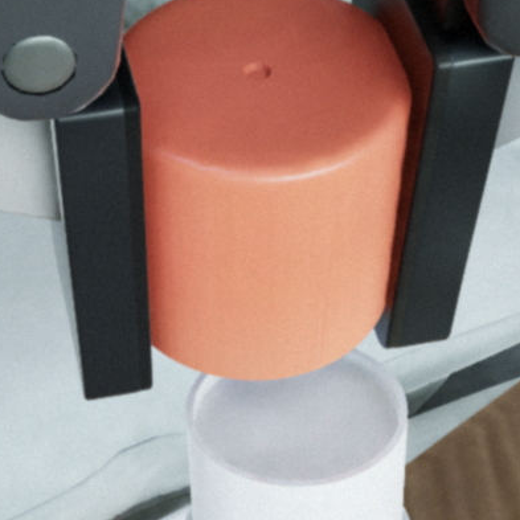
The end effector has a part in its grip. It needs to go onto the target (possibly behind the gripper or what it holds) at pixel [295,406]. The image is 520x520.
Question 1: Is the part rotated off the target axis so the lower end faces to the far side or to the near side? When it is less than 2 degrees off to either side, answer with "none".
far side
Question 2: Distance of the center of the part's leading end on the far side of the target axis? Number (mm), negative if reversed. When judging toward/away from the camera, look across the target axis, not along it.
+3
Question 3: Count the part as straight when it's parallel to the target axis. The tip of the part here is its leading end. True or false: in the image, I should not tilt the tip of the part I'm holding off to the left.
True
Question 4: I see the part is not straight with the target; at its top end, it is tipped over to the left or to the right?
It is tipped to the right.
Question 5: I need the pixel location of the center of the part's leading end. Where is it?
(253,276)
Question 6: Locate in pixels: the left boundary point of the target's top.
(184,407)
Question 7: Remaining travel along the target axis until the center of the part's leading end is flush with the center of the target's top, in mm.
15 mm
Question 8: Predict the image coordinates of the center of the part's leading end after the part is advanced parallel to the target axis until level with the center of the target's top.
(256,386)
